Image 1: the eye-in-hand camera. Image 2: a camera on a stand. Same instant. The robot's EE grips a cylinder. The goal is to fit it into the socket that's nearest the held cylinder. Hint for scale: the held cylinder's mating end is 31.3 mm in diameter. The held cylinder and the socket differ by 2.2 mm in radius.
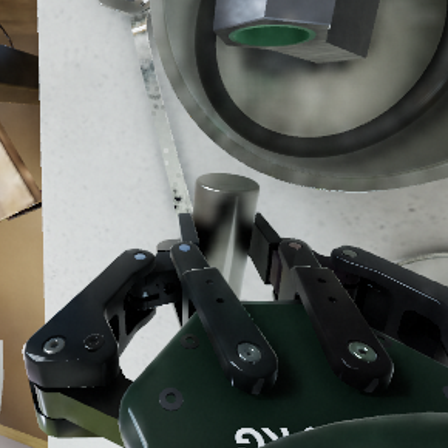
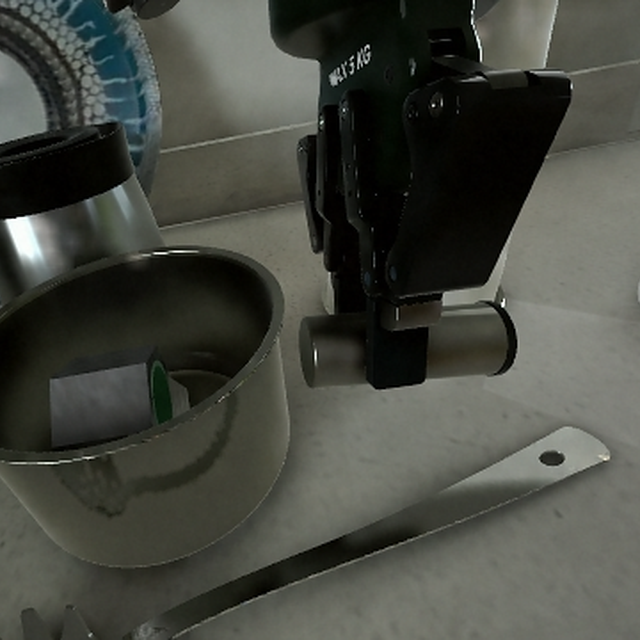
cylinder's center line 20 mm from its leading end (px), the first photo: [222, 217]
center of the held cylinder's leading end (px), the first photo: [227, 180]
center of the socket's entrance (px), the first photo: [270, 37]
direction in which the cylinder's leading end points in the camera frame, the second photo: [-1.00, 0.08, -0.02]
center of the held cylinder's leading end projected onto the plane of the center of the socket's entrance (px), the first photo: [248, 22]
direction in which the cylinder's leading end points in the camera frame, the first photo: [0.04, -0.93, -0.37]
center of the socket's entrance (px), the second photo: [163, 400]
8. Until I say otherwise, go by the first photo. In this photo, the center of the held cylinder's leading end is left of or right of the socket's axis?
left
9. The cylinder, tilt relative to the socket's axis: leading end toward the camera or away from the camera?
toward
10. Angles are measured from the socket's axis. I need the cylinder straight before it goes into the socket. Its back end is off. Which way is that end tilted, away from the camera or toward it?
Away from the camera.
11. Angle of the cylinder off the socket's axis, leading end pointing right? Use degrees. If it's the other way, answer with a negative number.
0
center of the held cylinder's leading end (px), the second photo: [305, 352]
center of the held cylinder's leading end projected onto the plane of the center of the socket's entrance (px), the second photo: [147, 380]
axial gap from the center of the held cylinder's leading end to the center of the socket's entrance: 69.9 mm
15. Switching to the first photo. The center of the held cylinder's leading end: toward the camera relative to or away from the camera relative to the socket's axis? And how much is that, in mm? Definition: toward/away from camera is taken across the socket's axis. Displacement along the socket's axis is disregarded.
24.0 mm toward
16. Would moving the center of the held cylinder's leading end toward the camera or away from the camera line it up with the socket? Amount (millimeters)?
24.0 mm away
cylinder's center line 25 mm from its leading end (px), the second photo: [362, 348]
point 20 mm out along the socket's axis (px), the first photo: [263, 80]
